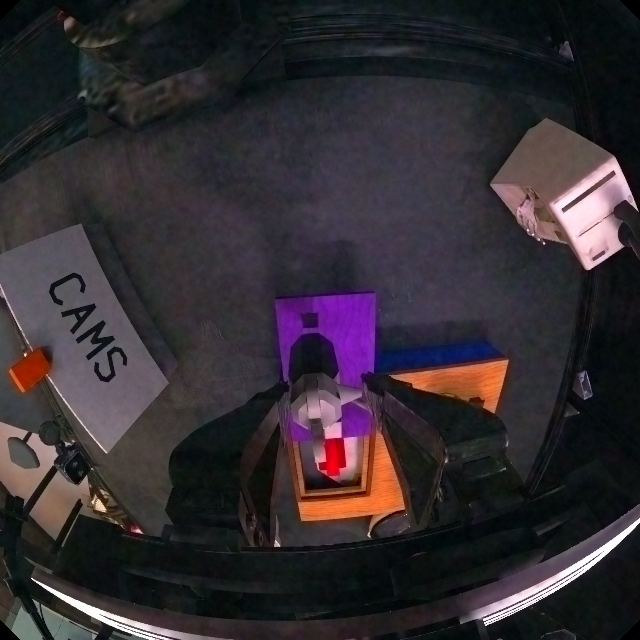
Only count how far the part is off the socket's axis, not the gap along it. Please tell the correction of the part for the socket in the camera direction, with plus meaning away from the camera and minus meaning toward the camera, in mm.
-6.3 mm
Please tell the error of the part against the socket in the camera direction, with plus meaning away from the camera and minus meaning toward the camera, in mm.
+6.3 mm
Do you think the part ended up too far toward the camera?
No
